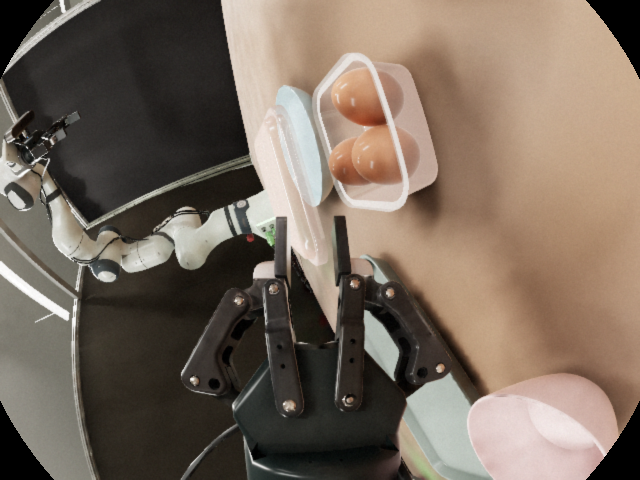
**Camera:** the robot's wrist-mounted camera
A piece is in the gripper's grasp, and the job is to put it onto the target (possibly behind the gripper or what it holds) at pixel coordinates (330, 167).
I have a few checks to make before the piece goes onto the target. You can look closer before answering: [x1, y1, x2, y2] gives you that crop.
[210, 70, 430, 290]
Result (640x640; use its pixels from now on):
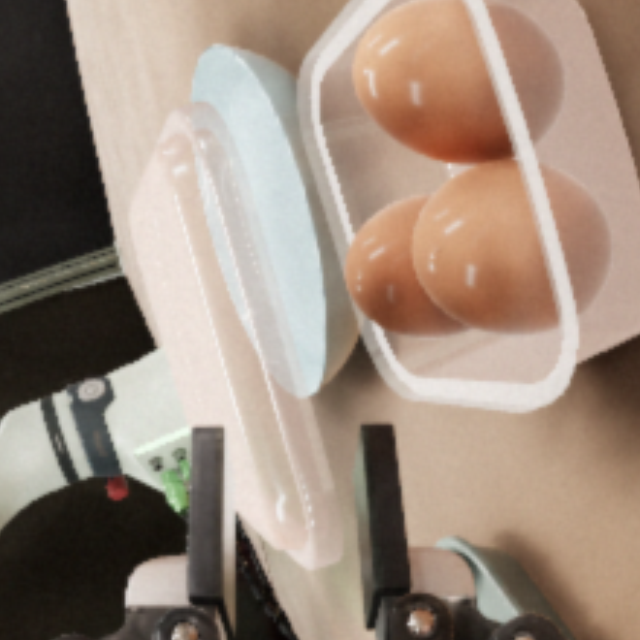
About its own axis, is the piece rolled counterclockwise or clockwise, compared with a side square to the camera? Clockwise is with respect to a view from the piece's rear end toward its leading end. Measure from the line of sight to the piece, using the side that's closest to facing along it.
Clockwise
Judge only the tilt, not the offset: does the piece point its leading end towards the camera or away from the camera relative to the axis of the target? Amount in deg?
Away, 1°
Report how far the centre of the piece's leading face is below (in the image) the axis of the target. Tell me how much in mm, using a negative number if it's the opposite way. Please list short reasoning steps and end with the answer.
Leading end at [232, 337], target at [351, 284]
Gap along the axis ≈ 33.9 mm
Pushed straight on, it lands at [356, 300]
Its miss has a component of 16.5 px down in the image
Scale that way ≈ 3.83 px/mm
Offset = 16.5 / 3.83 = 4.3 mm
Answer: 4.3
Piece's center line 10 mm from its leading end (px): [194, 349]
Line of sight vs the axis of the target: 69°
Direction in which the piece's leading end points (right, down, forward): [0.91, -0.34, 0.25]
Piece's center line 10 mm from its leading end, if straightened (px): [194, 350]
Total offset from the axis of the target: 4.3 mm
